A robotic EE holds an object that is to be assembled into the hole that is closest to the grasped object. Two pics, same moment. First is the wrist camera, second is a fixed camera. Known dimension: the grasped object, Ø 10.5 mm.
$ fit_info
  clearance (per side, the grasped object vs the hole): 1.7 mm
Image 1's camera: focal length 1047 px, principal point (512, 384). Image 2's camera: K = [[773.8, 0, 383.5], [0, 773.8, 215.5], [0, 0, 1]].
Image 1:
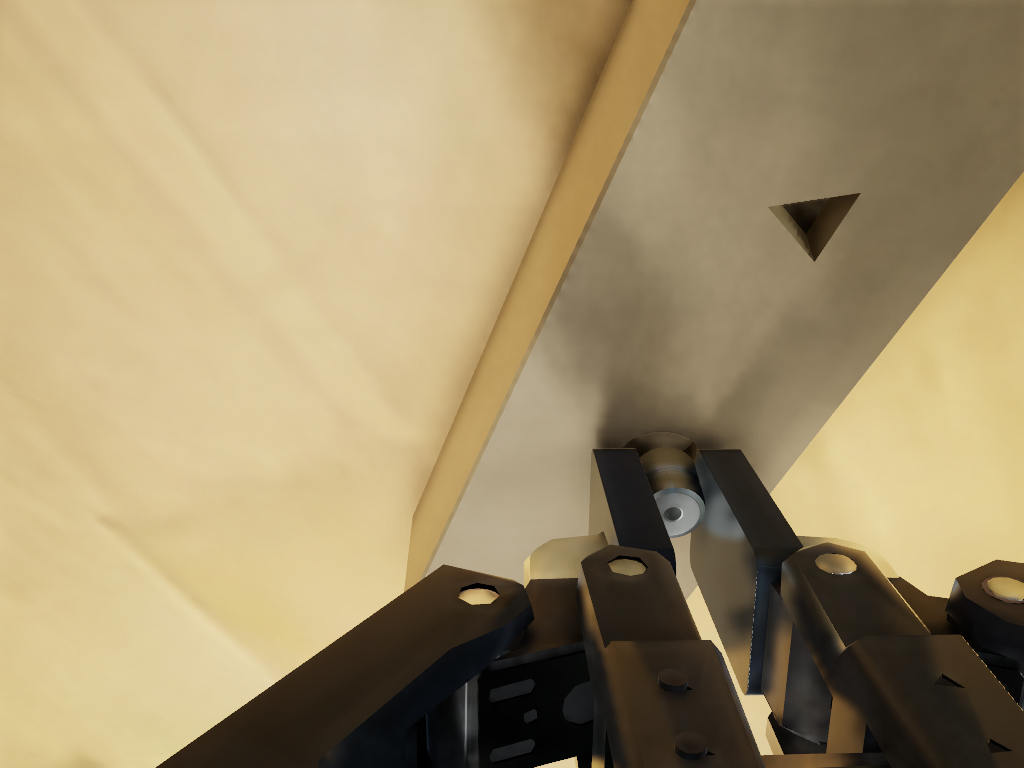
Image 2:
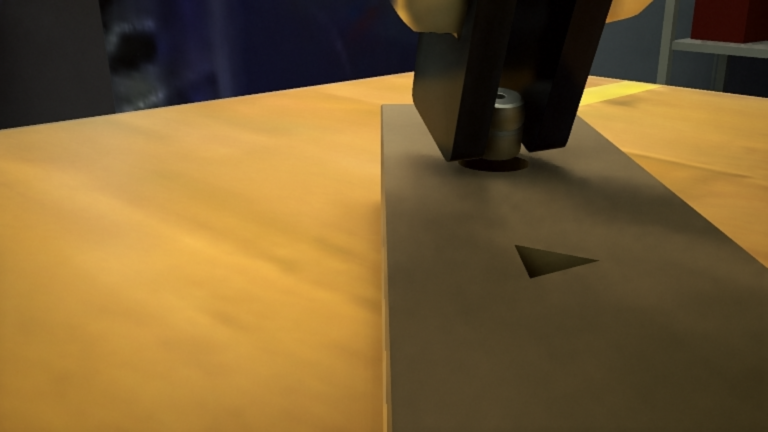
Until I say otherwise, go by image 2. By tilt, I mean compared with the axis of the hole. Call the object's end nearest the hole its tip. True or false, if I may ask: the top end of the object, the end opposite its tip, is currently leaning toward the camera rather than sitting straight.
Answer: True
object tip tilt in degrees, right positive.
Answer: -3
